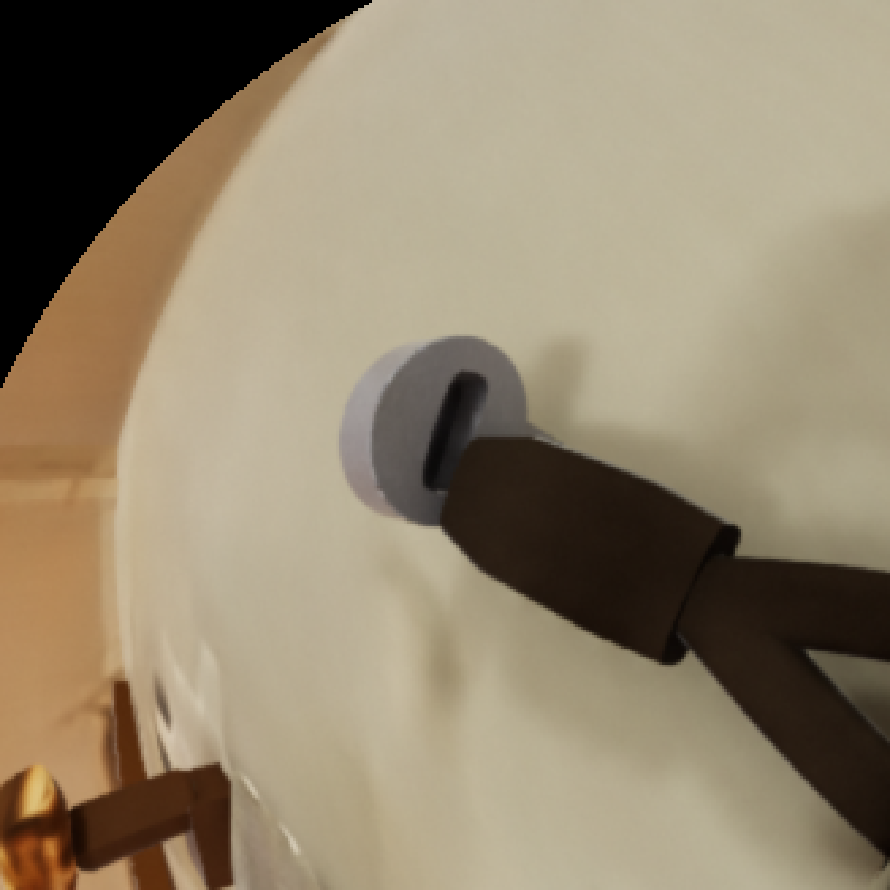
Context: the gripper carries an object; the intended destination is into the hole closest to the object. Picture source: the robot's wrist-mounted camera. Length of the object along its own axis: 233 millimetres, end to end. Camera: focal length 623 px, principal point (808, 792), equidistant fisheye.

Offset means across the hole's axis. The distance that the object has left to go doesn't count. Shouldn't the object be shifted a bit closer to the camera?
Yes
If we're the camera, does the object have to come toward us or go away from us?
toward us
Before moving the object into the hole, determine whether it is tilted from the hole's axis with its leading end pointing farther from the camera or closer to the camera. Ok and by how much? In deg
closer, 4°
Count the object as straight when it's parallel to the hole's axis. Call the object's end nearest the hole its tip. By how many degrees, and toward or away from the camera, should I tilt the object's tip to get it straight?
4 degrees, away from the camera.
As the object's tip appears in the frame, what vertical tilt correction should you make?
Tip tilted down
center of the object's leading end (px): (467, 486)
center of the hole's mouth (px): (455, 431)
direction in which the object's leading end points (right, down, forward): [-0.87, -0.48, 0.13]
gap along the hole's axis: 4 mm
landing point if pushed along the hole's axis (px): (459, 484)
